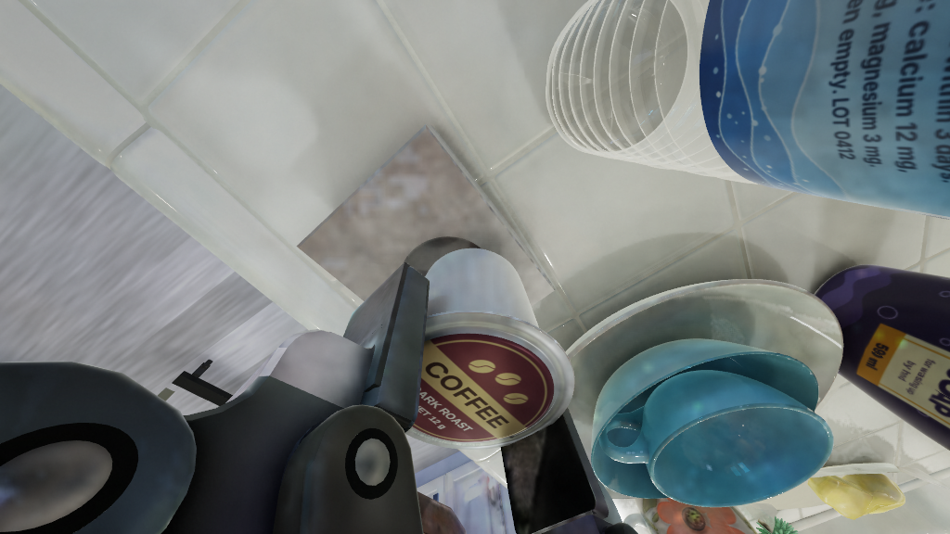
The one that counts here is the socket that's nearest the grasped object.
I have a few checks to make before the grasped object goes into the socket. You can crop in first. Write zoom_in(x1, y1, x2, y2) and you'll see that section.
zoom_in(370, 210, 670, 510)
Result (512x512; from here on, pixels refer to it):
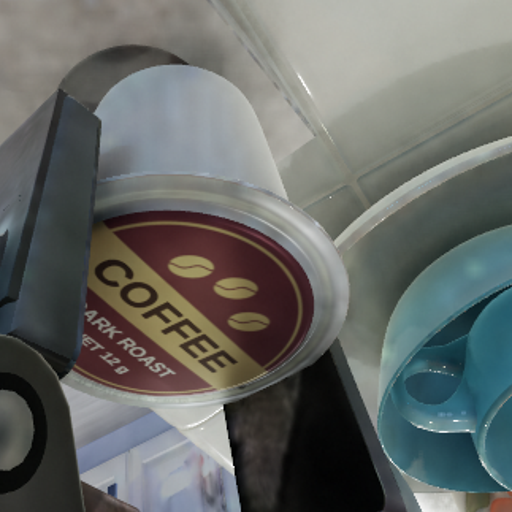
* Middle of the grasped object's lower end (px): (175,136)
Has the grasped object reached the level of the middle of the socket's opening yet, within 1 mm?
No
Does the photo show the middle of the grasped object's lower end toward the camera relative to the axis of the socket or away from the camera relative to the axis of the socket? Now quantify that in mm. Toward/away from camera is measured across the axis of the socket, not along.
3.4 mm toward
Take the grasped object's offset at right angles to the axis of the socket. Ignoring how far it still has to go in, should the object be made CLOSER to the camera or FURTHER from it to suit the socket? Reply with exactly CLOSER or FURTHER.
FURTHER
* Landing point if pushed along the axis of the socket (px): (170,107)
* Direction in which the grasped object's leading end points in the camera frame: [0.00, -0.49, 0.87]
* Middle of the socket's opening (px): (133,121)
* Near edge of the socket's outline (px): (126,45)
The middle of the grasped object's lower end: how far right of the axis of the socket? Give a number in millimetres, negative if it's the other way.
+9.6
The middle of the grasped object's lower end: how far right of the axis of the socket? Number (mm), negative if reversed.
+9.6
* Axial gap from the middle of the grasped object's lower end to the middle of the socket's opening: 14.1 mm
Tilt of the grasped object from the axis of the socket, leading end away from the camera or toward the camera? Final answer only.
Toward
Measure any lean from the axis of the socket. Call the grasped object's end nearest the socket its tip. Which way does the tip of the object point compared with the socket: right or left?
Right
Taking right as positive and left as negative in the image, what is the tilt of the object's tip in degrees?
5°
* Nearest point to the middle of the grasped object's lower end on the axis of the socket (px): (133,151)
